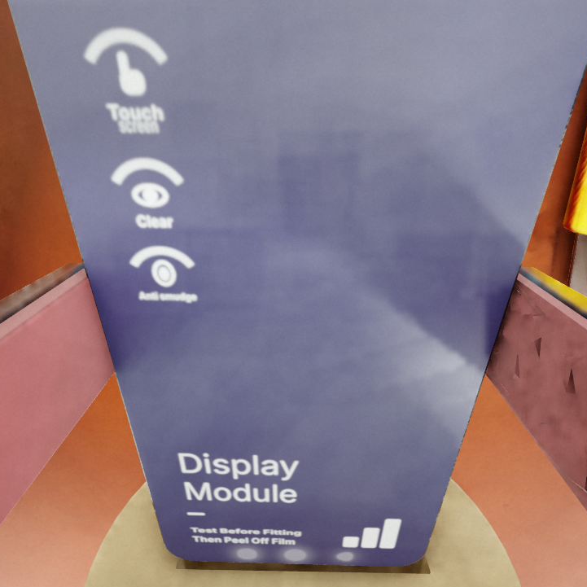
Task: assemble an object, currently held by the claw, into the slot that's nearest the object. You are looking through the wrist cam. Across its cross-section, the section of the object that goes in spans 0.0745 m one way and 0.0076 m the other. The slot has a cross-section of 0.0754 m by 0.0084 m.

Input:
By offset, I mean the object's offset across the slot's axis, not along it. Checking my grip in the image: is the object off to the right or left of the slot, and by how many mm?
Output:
Left, 3 mm

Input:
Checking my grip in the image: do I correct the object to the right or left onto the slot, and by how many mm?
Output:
Right, 3 mm

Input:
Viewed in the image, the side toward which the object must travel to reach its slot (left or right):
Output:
Right

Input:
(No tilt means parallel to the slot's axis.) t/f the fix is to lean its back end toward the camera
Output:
false

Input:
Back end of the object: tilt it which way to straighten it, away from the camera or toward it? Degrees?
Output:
Away from the camera, 4°
